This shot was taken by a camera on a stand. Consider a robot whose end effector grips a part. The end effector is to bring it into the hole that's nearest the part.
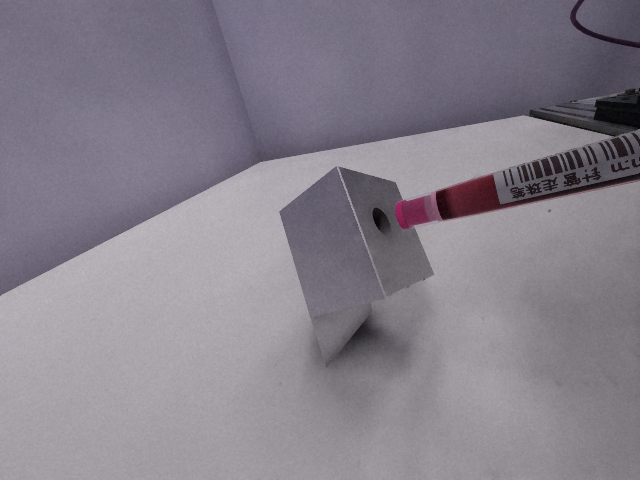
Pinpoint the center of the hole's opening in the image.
[381, 221]
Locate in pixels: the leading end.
[400, 215]
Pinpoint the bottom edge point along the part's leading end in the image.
[404, 229]
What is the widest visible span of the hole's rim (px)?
30
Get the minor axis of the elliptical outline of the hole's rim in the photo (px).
14
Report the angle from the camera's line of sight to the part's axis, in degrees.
70
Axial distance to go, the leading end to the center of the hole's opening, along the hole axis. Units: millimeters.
11.1 mm
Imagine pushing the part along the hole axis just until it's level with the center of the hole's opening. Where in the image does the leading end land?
[373, 229]
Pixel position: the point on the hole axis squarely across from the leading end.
[407, 208]
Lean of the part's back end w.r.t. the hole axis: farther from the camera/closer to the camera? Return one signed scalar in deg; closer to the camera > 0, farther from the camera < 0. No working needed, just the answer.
-1
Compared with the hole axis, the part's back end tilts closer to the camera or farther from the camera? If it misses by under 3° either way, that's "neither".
neither
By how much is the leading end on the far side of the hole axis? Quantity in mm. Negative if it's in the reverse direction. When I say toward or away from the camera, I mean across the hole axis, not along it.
-9.1
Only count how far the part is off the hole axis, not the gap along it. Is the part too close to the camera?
Yes.
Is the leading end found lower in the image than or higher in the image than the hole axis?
Lower
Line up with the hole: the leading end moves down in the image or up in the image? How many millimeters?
1.3 mm up
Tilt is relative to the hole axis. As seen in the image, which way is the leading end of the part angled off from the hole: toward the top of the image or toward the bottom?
top
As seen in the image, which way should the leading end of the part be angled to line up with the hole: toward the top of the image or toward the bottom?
bottom
